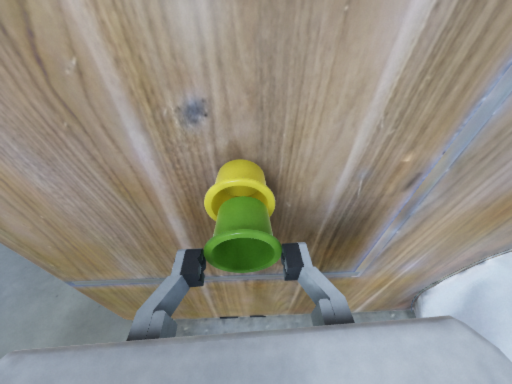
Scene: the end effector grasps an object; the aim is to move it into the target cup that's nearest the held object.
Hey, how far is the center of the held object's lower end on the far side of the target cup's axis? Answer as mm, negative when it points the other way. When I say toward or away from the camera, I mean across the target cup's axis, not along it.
5.4

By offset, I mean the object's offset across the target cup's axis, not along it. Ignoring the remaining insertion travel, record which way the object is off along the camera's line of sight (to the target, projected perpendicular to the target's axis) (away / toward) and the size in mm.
Away, 5.4 mm
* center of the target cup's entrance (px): (240, 207)
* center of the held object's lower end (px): (243, 213)
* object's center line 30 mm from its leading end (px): (243, 247)
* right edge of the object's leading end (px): (267, 213)
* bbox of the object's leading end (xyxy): [218, 195, 267, 228]
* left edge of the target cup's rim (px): (211, 207)
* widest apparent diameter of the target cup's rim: 57 px
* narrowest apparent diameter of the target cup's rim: 39 px
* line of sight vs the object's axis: 49°
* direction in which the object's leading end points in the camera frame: [-0.05, -0.68, 0.73]
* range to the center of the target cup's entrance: 15.0 cm
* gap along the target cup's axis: 1.5 mm
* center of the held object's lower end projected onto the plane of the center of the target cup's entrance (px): (243, 212)
